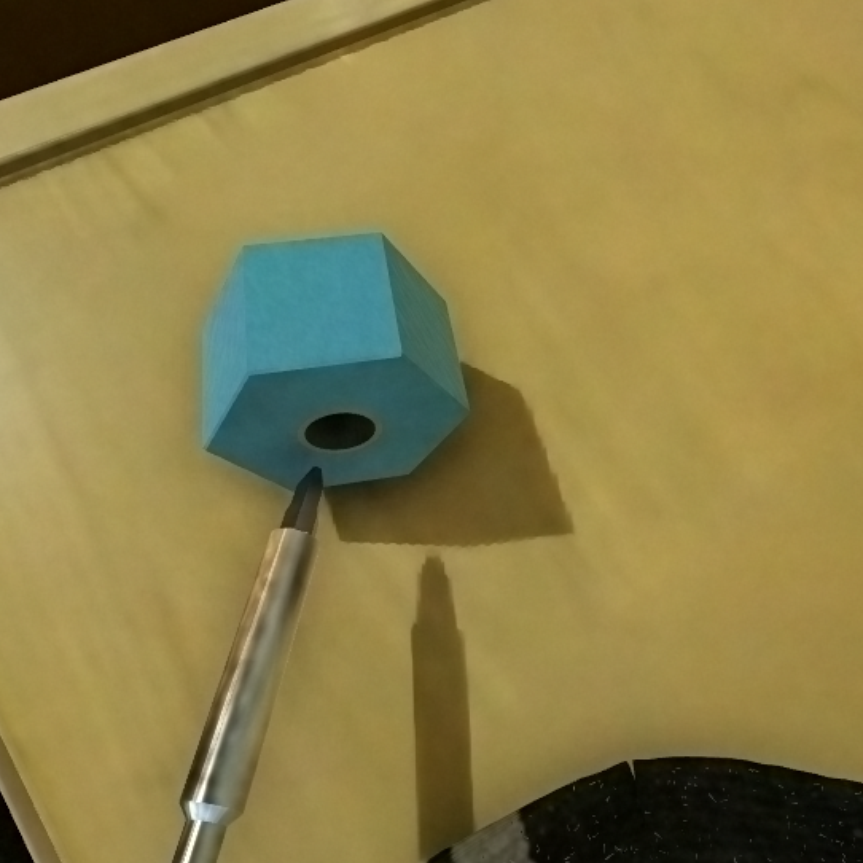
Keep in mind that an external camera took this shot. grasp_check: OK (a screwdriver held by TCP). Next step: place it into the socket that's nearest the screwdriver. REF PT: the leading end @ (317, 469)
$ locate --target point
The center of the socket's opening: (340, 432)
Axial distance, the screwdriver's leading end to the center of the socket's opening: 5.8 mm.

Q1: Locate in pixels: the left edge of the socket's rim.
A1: (304, 435)

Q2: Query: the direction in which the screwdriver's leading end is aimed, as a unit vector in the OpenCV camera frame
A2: [0.13, -0.79, 0.59]

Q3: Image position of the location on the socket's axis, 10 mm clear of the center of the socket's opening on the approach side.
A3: (345, 476)

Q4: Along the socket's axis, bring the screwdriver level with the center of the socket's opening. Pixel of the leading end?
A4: (315, 443)

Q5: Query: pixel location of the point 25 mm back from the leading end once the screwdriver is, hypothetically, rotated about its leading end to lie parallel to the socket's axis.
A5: (328, 591)

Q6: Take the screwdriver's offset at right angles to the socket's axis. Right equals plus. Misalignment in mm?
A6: -5.1 mm

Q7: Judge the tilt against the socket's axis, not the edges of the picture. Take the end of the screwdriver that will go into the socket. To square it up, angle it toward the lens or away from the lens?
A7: Toward the lens

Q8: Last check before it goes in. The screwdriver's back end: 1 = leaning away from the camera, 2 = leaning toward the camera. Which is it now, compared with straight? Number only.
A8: 2

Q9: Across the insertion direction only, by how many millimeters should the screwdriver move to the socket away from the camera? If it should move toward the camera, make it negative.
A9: -3.6 mm

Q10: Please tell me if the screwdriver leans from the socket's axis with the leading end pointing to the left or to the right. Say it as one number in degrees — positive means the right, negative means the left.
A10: 19

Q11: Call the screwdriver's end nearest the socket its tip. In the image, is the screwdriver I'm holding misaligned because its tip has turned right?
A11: Yes
